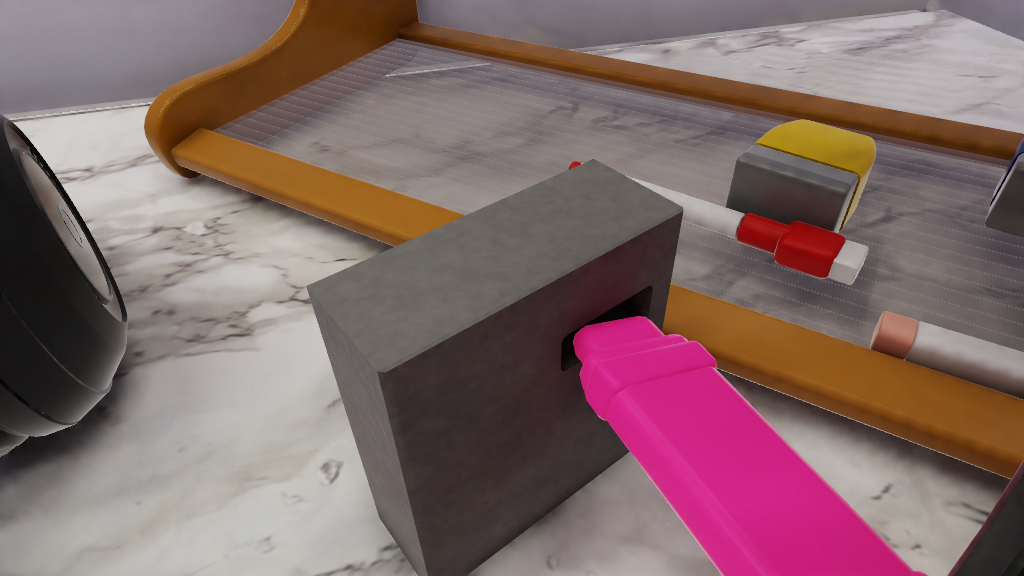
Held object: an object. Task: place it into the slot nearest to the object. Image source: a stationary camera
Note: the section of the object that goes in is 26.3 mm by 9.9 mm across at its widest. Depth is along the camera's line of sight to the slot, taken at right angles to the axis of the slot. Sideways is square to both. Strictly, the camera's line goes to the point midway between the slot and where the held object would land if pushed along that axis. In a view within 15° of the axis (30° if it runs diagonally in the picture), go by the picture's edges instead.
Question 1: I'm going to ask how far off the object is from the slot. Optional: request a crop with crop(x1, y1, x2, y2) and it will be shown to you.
crop(500, 86, 990, 576)
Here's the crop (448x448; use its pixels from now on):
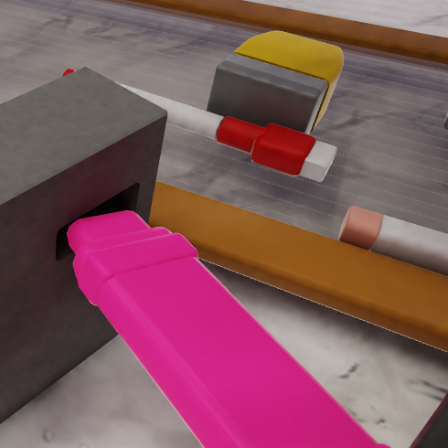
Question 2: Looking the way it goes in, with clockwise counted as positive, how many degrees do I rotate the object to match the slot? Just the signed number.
-13
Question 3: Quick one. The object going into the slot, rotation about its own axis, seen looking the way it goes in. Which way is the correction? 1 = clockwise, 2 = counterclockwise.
2
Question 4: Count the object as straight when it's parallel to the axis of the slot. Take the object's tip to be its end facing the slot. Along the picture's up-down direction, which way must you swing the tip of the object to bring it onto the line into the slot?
Downward
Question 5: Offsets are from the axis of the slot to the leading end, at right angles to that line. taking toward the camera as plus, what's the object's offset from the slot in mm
+3.2 mm
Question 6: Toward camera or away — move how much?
3.2 mm away from the camera.
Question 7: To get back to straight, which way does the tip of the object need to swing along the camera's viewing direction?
Toward the camera
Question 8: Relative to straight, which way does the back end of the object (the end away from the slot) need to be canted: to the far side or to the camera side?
Far side
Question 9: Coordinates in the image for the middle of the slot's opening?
(98, 220)
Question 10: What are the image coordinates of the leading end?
(97, 222)
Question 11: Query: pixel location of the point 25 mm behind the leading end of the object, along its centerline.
(163, 299)
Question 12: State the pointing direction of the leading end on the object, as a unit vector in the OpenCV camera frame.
[-0.44, -0.59, 0.68]
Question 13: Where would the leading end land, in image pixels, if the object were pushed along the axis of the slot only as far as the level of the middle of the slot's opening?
(92, 218)
